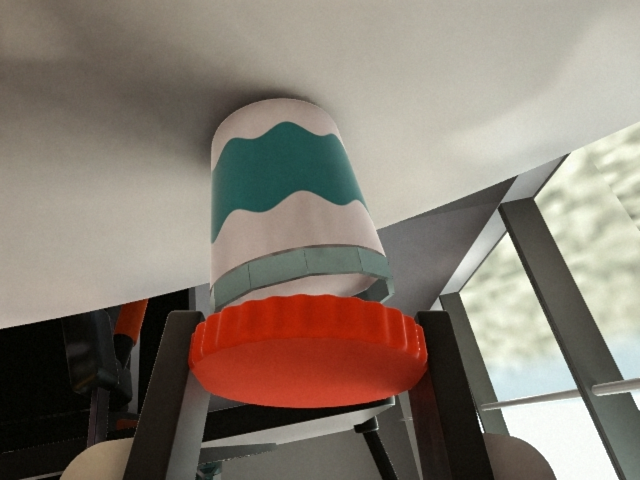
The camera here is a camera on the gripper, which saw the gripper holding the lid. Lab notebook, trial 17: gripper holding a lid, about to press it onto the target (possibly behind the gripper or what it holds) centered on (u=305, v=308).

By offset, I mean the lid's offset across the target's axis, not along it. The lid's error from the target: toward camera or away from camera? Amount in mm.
Toward camera, 3.5 mm.
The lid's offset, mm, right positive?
-0.7 mm
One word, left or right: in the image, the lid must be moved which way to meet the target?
right
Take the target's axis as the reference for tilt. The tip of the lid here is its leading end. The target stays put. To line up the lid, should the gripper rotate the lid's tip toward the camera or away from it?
Rotate the tip 10° toward the camera.
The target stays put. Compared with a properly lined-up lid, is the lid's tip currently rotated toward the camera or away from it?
The tip is rotated 10° away from the camera.
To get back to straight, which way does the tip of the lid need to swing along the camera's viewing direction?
Toward the camera
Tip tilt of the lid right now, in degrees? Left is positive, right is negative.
-10°
